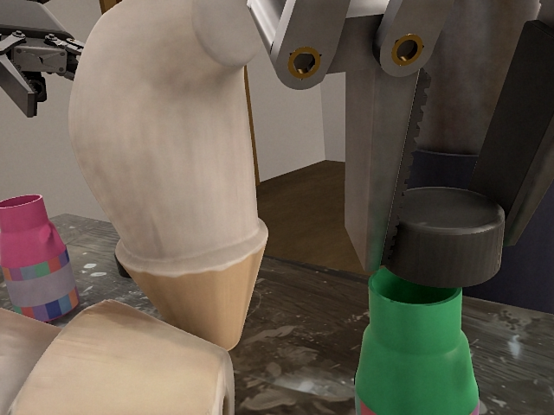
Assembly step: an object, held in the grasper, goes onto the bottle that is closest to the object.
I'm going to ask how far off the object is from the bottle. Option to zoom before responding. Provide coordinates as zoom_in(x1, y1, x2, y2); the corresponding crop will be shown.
zoom_in(320, 160, 540, 380)
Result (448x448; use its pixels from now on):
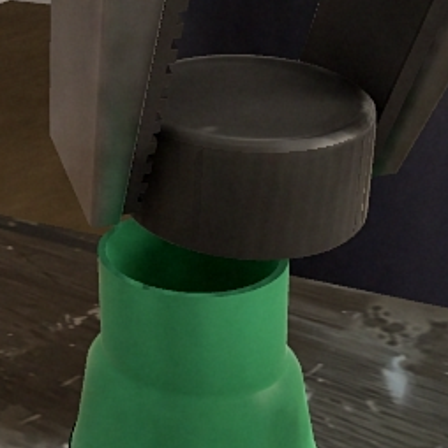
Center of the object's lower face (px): (238, 197)
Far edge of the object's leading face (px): (236, 147)
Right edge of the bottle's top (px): (290, 254)
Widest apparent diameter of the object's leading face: 246 px
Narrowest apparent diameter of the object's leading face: 112 px
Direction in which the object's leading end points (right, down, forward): [0.08, 0.92, 0.38]
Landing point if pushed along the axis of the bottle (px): (238, 236)
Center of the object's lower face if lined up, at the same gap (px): (190, 210)
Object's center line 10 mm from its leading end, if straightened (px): (239, 137)
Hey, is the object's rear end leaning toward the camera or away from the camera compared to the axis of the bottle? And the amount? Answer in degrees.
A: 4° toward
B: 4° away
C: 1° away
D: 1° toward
A
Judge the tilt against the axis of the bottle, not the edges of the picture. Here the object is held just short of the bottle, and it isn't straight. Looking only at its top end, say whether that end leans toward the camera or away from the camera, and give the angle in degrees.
Toward the camera, 4°
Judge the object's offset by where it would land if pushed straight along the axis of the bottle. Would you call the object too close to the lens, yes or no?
No
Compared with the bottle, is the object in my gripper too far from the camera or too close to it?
It's too far from the camera.
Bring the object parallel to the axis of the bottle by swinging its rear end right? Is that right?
No
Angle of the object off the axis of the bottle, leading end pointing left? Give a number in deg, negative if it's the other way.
2
